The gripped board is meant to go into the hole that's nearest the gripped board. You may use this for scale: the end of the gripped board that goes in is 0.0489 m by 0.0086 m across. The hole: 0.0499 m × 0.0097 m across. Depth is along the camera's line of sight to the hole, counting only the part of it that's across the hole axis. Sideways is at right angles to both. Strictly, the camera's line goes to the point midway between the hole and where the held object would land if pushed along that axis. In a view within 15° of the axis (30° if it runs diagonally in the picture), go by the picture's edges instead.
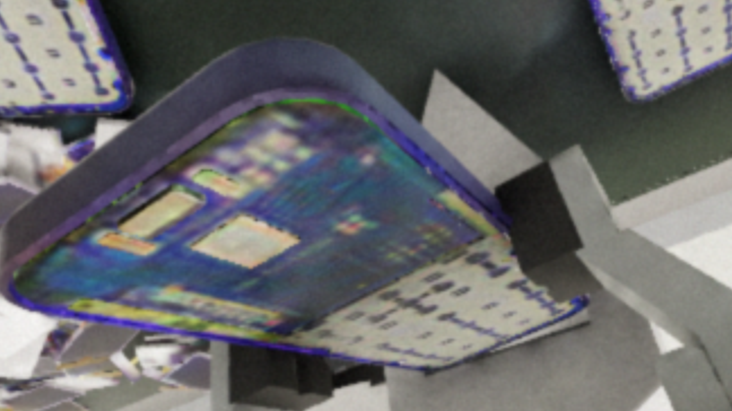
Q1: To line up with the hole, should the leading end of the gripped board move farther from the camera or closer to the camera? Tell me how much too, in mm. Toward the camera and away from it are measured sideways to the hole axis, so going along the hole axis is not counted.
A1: Farther, 2.5 mm

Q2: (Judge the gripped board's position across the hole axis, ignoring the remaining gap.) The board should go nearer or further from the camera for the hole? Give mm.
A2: Further, 2.5 mm.

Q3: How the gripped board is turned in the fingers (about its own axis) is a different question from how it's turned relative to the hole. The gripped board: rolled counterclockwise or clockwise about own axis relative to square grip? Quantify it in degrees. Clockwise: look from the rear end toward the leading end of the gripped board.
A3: Counterclockwise, 1°

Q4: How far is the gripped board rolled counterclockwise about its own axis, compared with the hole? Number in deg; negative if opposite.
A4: 5

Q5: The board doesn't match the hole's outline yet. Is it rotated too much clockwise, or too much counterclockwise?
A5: It's rotated too much counterclockwise.

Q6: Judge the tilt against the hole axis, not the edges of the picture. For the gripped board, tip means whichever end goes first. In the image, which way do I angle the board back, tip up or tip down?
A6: Tip down

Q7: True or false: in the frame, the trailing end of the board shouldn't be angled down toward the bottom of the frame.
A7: True

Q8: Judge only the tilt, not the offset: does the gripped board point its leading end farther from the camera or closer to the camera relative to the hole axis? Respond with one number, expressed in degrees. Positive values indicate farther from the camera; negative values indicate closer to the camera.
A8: 3

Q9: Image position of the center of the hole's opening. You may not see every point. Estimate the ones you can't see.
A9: (498,335)

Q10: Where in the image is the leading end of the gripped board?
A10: (508,328)

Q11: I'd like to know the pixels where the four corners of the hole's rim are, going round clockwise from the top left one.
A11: (419,345), (579,290), (591,324), (424,377)

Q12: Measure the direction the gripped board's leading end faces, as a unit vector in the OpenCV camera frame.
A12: [0.46, 0.28, 0.84]

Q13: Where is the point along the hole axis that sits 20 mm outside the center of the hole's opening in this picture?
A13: (468,318)

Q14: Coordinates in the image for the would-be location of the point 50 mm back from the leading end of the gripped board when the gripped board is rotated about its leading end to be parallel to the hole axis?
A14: (417,274)

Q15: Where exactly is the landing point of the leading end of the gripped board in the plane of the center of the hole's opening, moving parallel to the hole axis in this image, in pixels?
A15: (511,330)
